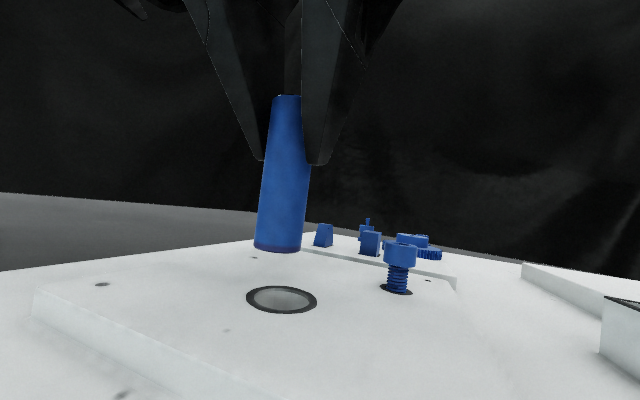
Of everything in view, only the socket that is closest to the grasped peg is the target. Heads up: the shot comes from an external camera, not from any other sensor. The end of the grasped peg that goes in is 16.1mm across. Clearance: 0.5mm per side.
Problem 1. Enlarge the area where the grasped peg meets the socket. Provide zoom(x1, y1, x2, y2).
zoom(90, 70, 420, 400)
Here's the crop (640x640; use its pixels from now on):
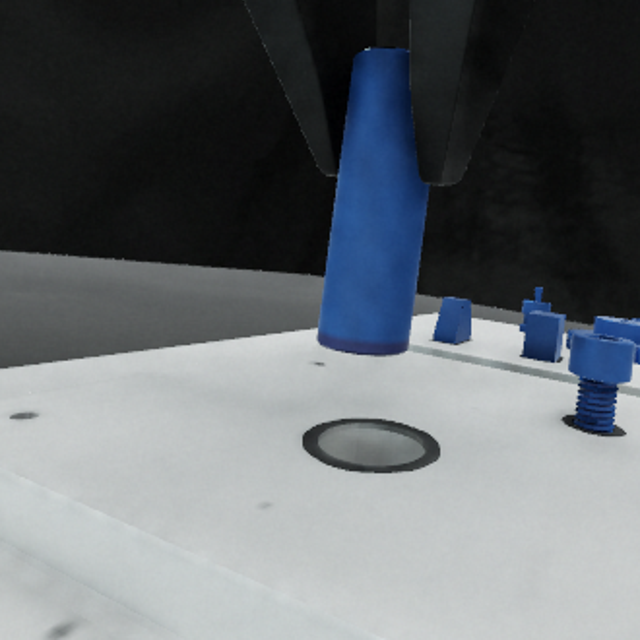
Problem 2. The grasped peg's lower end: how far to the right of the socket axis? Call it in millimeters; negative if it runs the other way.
-3.8
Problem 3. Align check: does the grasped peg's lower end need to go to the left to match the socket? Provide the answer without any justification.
No
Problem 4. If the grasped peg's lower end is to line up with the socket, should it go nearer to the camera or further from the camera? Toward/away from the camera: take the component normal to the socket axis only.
Nearer
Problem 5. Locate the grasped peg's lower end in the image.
[362, 346]
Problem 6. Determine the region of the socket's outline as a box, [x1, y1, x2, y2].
[317, 423, 426, 465]
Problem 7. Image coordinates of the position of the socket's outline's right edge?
[426, 446]
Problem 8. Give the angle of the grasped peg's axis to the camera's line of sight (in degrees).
79 deg
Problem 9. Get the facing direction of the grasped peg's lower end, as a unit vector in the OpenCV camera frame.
[-0.13, 0.99, -0.02]
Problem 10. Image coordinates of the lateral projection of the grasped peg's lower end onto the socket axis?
[384, 357]
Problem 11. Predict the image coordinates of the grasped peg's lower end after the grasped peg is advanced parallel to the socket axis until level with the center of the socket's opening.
[352, 422]
